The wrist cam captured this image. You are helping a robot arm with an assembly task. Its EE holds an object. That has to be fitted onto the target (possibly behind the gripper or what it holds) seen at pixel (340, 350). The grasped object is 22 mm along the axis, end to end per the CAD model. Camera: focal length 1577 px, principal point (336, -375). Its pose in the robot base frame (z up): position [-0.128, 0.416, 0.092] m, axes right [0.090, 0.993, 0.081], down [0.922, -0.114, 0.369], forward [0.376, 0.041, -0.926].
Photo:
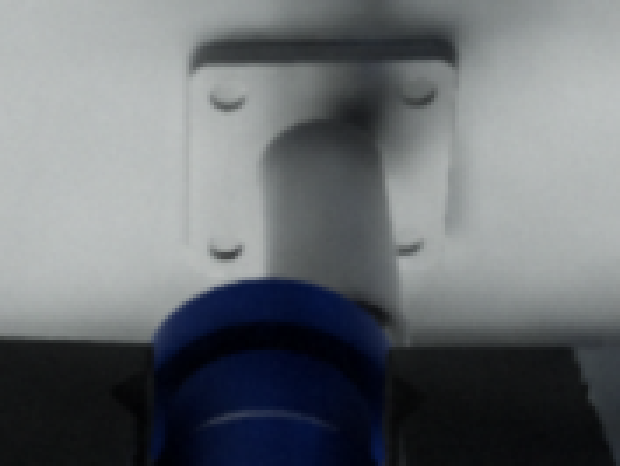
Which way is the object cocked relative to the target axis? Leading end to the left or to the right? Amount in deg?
right, 4 deg
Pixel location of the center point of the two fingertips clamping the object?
(267, 458)
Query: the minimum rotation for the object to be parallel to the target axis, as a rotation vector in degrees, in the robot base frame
[-4, 2, 0]
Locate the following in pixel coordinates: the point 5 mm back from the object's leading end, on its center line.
(267, 447)
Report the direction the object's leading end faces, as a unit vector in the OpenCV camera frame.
[-0.01, -0.35, 0.94]
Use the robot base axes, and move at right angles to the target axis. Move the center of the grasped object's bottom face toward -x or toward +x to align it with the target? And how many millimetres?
+x, 0.5 mm
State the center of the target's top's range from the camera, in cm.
10.0 cm
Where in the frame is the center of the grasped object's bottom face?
(270, 373)
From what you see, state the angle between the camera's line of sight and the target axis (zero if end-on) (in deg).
47 deg
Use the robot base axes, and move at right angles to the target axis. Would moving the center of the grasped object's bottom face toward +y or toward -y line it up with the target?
+y
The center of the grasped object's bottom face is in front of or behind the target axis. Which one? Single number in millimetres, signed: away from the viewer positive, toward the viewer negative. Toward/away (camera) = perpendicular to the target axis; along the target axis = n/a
-0.3
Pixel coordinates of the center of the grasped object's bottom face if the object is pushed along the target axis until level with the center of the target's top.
(269, 354)
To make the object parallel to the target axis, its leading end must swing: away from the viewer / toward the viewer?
toward
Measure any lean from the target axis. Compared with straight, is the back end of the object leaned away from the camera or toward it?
Toward the camera
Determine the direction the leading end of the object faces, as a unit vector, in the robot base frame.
[0.03, 0.07, -1.00]
